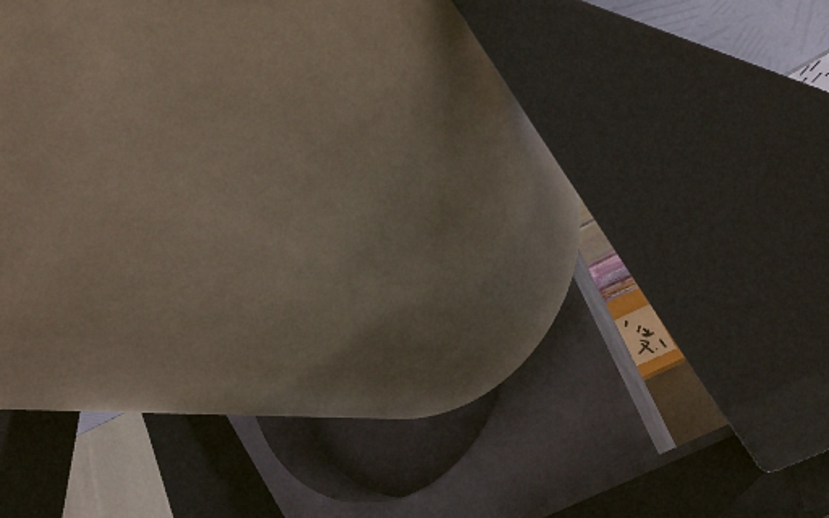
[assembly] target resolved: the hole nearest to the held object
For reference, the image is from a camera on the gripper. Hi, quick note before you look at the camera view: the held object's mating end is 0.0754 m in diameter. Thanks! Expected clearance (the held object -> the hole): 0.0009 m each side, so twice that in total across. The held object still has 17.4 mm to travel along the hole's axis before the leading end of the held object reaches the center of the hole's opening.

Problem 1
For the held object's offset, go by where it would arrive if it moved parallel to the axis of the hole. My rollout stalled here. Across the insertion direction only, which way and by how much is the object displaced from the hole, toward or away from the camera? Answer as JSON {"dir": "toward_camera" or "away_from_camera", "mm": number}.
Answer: {"dir": "toward_camera", "mm": 14.7}
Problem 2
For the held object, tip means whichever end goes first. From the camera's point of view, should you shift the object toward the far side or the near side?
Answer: The far side
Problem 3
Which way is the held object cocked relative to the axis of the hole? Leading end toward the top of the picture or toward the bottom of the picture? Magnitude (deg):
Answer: up, 0.2°
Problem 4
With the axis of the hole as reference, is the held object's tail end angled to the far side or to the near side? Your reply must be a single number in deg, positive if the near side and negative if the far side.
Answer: 0.5
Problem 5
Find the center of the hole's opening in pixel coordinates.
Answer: (363,338)
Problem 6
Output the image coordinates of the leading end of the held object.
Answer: (409,240)
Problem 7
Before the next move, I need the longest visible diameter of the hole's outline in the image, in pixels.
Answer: 316 px
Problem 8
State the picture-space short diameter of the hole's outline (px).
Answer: 256 px
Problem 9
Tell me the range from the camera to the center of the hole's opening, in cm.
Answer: 16.0 cm
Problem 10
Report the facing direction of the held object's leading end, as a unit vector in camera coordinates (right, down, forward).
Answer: [0.50, 0.24, 0.83]
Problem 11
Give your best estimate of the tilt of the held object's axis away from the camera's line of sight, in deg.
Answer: 34.7°
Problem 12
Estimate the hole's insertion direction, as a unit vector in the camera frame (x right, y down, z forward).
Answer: [0.50, 0.25, 0.83]
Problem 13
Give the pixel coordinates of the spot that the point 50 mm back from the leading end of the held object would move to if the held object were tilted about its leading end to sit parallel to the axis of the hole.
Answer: (240,150)
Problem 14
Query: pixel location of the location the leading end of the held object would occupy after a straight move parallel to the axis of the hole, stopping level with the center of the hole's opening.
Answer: (446,260)
